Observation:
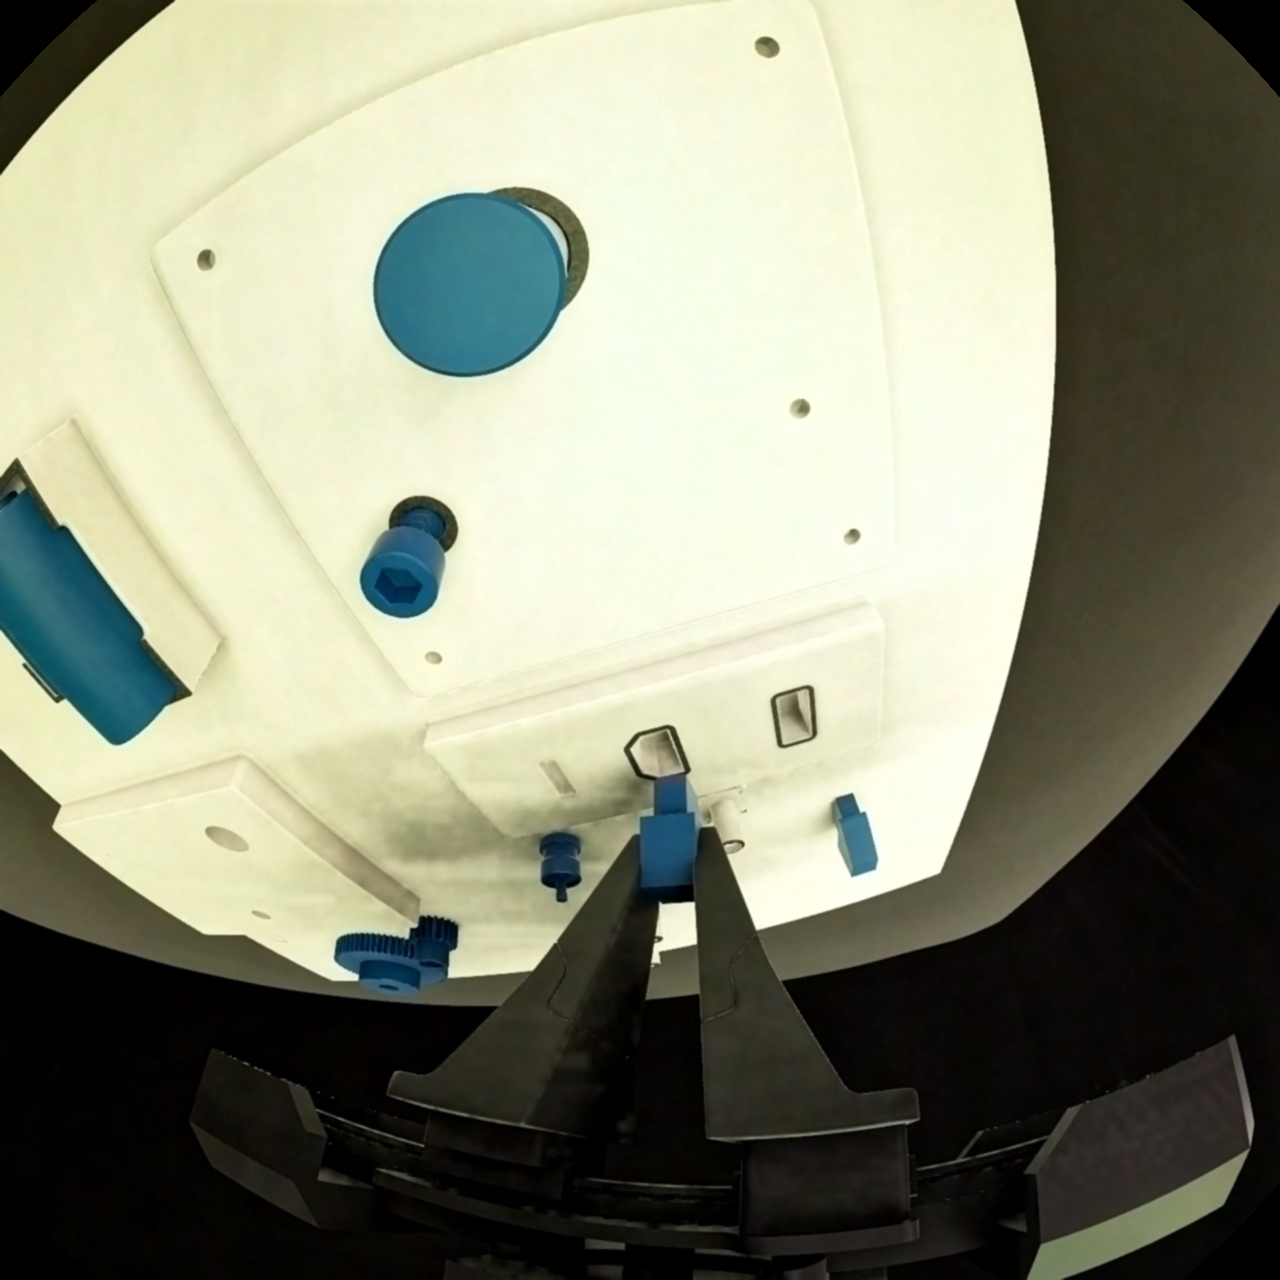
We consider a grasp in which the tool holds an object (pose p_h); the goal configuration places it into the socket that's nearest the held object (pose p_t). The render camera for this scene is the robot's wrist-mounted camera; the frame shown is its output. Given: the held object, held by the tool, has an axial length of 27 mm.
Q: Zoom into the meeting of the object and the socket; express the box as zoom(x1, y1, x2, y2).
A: zoom(490, 660, 810, 980)
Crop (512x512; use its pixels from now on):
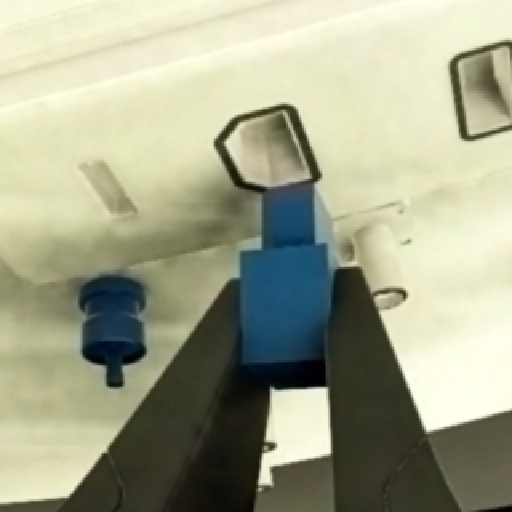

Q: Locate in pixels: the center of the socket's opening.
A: [267, 154]

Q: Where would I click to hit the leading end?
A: [297, 205]

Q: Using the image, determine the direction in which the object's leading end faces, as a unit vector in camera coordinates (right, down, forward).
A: [0.00, -0.80, 0.60]

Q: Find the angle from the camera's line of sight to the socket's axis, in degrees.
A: 53°

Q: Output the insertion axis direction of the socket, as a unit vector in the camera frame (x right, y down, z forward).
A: [-0.11, -0.65, 0.75]

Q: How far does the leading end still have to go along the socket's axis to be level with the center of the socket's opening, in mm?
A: 12.3 mm

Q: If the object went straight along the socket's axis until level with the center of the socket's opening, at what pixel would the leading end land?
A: [286, 142]

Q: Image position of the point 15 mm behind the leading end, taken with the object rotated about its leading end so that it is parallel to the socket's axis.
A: [312, 290]

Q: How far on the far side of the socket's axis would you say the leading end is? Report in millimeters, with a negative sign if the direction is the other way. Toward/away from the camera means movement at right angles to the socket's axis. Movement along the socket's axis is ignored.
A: -2.4

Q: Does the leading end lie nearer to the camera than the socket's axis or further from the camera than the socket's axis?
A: Nearer

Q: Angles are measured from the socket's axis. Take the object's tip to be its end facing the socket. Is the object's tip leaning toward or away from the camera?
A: It's leaning toward the camera.

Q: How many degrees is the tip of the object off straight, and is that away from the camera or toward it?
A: 12°, toward the camera

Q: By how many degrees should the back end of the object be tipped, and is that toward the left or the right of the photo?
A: 8°, toward the right.

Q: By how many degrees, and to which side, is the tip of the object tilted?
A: 8° to the right

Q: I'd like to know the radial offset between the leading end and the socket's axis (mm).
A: 4.1 mm
